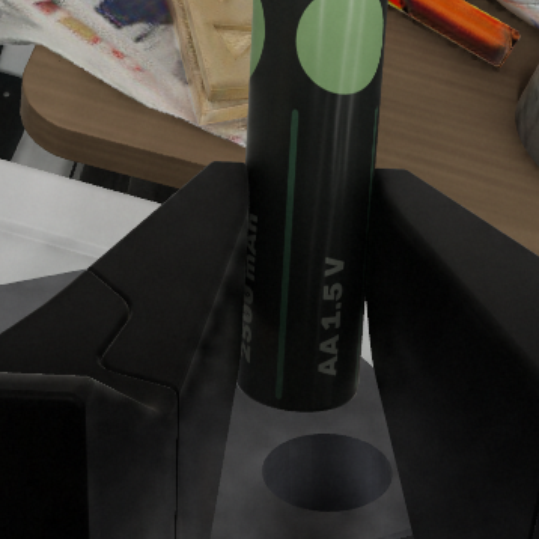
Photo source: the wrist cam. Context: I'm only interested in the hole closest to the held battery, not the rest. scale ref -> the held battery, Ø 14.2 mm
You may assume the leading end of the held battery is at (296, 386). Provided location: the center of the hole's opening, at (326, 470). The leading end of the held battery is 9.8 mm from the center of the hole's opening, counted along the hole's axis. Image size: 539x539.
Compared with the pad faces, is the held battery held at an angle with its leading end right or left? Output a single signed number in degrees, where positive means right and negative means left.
0
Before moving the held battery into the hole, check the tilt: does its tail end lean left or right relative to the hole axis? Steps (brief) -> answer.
Leading end at (296, 386)
30 mm back along its center line: (311, 131)
If it were straight, that would be at (287, 135)
The difference has a component of 24.4 px right
At about 9.3 px/mm, that's 24.4 / 9.3 = 2.6 mm
Its tail end leans asin(2.6 / 30) = 5° that way, so its leading end points left
Final answer: Right
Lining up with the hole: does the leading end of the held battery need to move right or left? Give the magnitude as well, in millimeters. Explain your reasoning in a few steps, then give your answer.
Leading end at (296, 386), hole at (326, 470)
Gap along the axis ≈ 9.8 mm
Pushed straight in, it lands at (298, 460)
Its miss has a component of 27.7 px left
Scale that way ≈ 8.61 px/mm
Offset = 27.7 / 8.61 = 3.2 mm
Final answer: Right, 3.2 mm
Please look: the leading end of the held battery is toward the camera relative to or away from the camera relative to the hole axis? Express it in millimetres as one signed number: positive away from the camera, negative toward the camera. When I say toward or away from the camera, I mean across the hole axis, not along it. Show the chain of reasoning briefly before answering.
Leading end at (296, 386), hole at (326, 470)
Gap along the axis ≈ 9.8 mm
Pushed straight in, it lands at (298, 460)
Its miss has a component of 9.3 px away from the camera
Scale that way ≈ 5.12 px/mm
Offset = 9.3 / 5.12 = 1.8 mm
Final answer: 1.8
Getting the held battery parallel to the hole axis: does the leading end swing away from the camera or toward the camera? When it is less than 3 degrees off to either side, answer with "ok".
Away
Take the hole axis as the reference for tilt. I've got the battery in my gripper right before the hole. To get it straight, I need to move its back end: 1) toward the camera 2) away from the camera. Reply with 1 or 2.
1
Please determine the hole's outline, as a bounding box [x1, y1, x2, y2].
[262, 433, 392, 511]
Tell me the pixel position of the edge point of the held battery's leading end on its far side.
(295, 359)
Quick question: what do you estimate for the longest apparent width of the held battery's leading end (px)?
124 px
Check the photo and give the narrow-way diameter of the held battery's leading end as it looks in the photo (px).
56 px
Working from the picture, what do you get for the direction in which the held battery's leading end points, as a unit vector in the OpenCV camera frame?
[-0.04, 0.98, 0.20]
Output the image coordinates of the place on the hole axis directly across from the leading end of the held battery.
(324, 394)
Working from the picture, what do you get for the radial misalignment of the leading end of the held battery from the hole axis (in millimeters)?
3.7 mm
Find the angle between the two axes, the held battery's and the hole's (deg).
6 degrees
